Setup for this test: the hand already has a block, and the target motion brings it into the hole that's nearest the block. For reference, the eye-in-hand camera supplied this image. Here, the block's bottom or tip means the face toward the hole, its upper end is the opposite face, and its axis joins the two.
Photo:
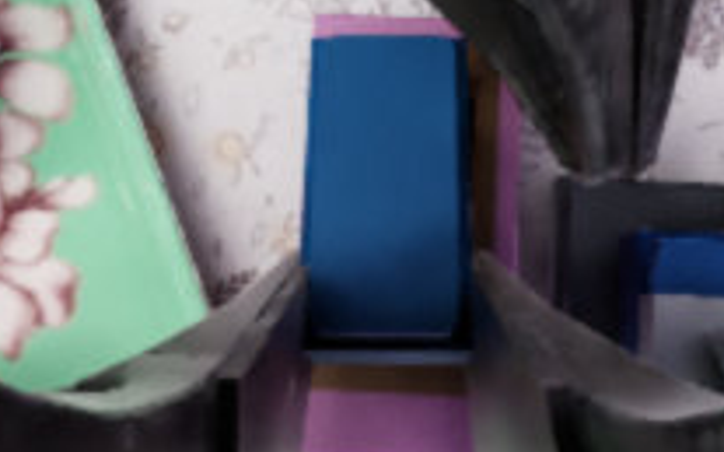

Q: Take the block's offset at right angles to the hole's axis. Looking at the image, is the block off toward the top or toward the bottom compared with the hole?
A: It's off toward the bottom of the image.
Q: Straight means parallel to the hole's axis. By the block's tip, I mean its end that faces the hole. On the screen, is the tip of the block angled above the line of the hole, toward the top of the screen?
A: No
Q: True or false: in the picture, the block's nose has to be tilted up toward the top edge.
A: True
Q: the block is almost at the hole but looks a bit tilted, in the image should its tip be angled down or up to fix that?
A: its tip should be angled up.
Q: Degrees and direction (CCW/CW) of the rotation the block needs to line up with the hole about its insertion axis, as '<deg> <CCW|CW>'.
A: 2 CW
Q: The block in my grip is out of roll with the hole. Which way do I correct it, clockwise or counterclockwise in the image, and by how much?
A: Clockwise, by 2°.
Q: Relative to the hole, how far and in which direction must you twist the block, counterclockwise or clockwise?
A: Twist it 2° clockwise.
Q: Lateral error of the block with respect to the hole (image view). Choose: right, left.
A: Left
